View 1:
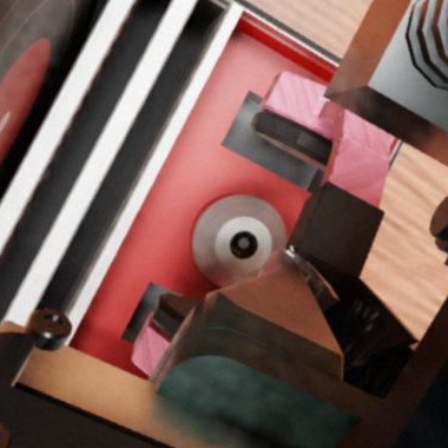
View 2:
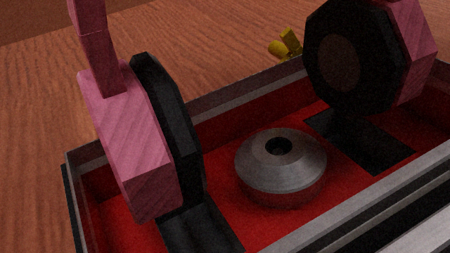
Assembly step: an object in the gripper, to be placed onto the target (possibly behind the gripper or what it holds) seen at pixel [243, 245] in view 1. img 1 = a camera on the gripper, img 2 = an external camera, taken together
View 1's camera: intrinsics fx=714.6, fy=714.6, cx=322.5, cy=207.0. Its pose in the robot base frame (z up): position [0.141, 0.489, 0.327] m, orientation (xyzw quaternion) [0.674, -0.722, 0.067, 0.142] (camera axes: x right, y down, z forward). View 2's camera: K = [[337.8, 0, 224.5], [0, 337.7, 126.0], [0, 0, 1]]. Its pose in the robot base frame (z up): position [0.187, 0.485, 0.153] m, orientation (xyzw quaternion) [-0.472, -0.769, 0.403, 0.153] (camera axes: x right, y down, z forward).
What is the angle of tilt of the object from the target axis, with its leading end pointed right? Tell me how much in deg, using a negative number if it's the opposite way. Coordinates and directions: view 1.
6
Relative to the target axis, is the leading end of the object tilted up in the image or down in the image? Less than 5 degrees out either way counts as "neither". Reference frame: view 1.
neither
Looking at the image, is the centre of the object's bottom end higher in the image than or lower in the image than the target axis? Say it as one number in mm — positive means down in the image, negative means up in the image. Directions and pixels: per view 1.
-5.9
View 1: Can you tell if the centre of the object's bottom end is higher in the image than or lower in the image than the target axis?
higher
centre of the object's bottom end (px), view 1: (256, 232)
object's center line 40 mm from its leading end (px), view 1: (269, 249)
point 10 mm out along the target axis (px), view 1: (249, 248)
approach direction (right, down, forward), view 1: [-0.30, -0.10, 0.95]
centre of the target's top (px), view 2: (278, 145)
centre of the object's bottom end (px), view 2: (263, 137)
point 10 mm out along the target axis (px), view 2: (277, 127)
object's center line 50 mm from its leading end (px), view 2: (265, 11)
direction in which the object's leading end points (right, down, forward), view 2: [0.06, 0.74, 0.67]
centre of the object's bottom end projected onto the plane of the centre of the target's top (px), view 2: (264, 152)
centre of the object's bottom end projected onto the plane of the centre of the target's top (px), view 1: (251, 229)
